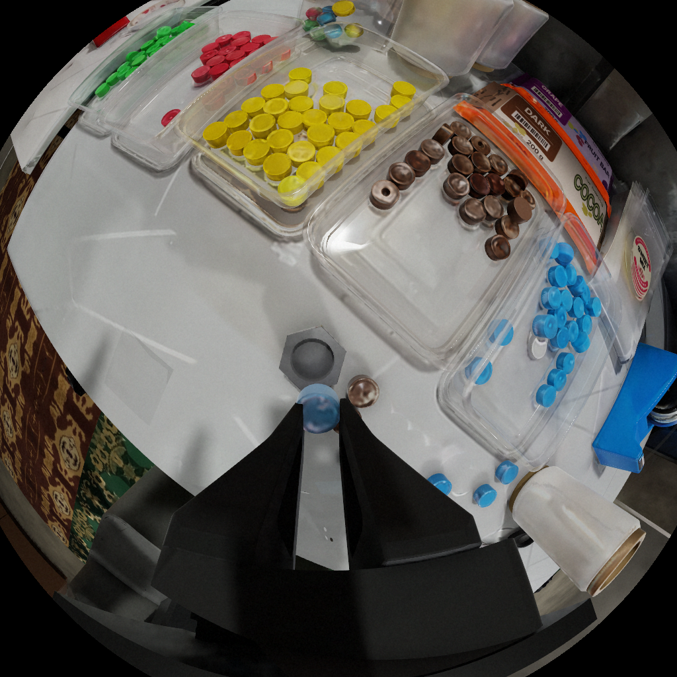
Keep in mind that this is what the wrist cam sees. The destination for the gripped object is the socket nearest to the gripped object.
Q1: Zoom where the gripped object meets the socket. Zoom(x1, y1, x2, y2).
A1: zoom(240, 310, 400, 470)
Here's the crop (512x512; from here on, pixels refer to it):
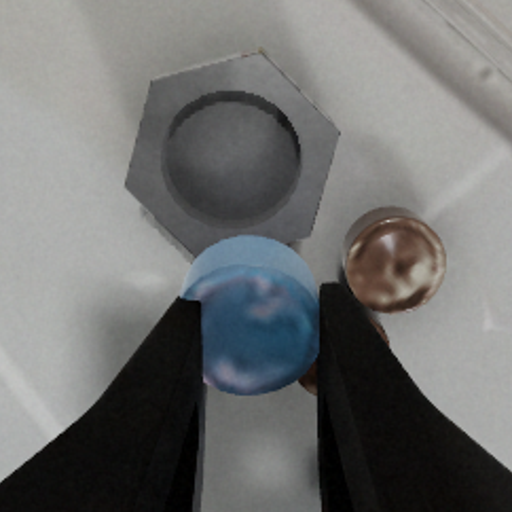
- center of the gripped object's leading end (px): (249, 296)
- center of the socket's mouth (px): (231, 160)
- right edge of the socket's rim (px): (302, 160)
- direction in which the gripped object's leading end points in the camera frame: [-0.05, -0.19, 0.98]

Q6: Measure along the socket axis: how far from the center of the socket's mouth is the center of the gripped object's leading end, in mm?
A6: Unclear from nearly end-on: probably 16 to 31 mm. A side view would help.
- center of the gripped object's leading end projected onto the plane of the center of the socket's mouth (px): (251, 255)

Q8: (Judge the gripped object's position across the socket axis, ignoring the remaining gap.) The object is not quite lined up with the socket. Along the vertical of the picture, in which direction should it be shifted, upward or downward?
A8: Upward

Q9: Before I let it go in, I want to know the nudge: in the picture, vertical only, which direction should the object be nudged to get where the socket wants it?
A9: Up

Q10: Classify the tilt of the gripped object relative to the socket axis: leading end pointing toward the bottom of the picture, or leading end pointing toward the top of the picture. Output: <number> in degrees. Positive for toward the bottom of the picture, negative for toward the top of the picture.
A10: -6

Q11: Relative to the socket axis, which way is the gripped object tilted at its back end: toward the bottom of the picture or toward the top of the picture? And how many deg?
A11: 6 degrees down
